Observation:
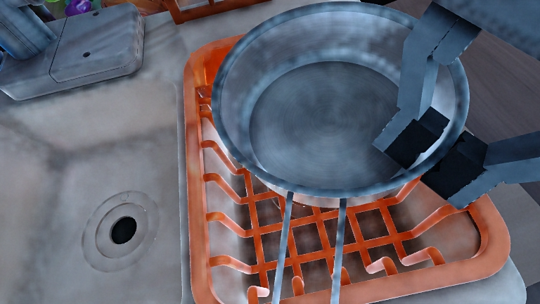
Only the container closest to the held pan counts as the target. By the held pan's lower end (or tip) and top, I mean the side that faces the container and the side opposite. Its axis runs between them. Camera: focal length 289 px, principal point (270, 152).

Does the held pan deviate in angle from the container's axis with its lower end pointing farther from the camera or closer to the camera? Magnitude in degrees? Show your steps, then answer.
If it were straight, the held pan would be seen about 35° from end-on
It's seen about 35° from end-on
Its top leans 35 - 35 = 0°
=> 0°
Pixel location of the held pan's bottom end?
(328, 121)
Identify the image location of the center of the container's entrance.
(304, 125)
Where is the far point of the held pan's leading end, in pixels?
(326, 56)
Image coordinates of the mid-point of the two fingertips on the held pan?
(414, 170)
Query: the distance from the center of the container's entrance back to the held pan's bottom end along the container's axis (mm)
3.0
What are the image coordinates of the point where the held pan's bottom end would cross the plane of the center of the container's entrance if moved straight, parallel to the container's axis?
(328, 124)
